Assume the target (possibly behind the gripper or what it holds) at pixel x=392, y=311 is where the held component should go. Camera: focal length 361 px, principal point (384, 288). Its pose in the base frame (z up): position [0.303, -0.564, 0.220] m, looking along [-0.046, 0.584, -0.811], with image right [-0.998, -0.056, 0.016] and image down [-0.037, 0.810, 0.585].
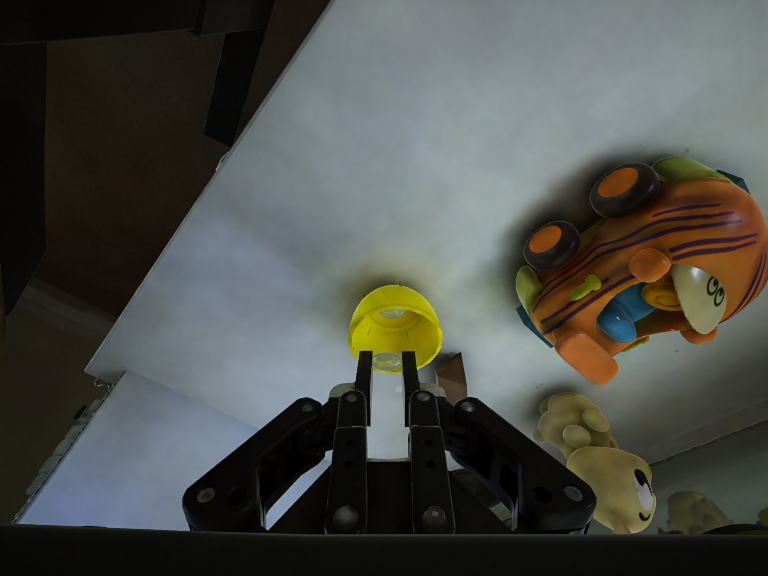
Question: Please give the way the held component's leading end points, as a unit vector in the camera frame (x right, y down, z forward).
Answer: [-0.01, -0.87, 0.49]
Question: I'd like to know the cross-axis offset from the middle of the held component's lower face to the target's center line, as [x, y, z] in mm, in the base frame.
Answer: [-5.0, 1.5, 0.0]
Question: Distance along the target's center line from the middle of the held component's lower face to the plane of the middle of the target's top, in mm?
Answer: 42 mm
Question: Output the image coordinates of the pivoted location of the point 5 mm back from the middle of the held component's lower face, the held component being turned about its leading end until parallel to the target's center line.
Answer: (386, 363)
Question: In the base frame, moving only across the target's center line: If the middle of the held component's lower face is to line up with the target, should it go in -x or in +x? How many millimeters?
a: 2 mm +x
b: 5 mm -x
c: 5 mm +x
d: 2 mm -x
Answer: b
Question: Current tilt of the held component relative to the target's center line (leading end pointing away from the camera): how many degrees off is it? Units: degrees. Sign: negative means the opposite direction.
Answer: -25
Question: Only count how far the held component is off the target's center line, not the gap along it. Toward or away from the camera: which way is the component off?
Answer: Toward the camera
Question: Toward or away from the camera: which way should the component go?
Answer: Away from the camera
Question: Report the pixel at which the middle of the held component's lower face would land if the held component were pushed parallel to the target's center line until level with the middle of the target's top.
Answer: (384, 309)
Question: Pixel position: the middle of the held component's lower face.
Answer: (386, 356)
